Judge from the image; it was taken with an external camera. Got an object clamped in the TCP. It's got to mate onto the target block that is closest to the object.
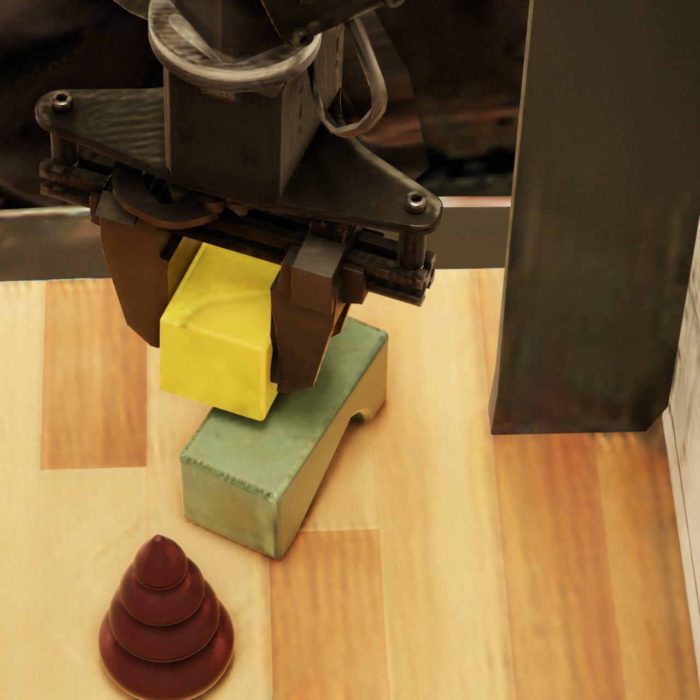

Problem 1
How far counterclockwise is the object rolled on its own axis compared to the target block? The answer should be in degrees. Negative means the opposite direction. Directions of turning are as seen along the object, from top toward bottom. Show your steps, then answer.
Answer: Across its bottom, its midline runs from [180, 350] to [284, 383]
Matched to the target block, that would run from [183, 346] to [281, 388]
So it's rolled about 7° counterclockwise
=> 7
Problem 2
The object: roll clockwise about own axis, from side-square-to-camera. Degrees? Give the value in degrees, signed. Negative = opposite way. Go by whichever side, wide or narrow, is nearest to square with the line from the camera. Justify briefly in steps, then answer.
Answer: Across its bottom, its midline runs from [180, 350] to [284, 383]
Square to the camera, that would run from [175, 366] to [288, 366]
So it's rolled about 22° clockwise
=> 22
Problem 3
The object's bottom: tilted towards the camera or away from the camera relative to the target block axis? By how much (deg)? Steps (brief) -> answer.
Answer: Bottom at [232, 366]
20 mm back along its center line: [232, 315]
If it were straight, that would be at [230, 318]
The difference has a component of 2.9 px away from the camera
At about 3.1 px/mm, that's 2.9 / 3.1 = 0.9 mm
Its top leans asin(0.9 / 20) = 3° that way, so its bottom points towards the camera
=> towards, 3°
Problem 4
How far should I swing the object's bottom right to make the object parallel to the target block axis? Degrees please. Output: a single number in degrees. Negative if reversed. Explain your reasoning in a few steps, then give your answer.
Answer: Bottom at [232, 366]
20 mm back along its center line: [232, 315]
If it were straight, that would be at [230, 318]
The difference has a component of 2.1 px right
At about 3.96 px/mm, that's 2.1 / 3.96 = 0.5 mm
Its top leans asin(0.5 / 20) = 1° that way, so its bottom points left
=> 1
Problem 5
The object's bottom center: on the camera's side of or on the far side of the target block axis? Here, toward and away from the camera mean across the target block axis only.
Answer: far side
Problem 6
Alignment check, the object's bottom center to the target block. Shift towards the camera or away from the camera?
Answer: towards
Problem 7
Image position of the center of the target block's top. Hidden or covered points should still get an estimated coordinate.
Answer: [285, 392]
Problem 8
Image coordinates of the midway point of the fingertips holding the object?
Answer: [232, 339]
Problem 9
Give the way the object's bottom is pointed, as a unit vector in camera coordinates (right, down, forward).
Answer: [-0.03, 0.65, 0.76]
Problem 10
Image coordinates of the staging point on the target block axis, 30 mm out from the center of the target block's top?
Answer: [284, 319]
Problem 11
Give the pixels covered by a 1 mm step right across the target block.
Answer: 3.9
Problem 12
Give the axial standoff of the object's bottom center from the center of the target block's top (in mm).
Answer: 4.8 mm
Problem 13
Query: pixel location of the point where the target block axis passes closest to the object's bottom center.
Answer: [285, 380]
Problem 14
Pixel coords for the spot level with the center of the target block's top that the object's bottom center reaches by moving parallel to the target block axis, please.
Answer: [232, 378]
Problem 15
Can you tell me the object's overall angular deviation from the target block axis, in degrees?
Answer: 3°
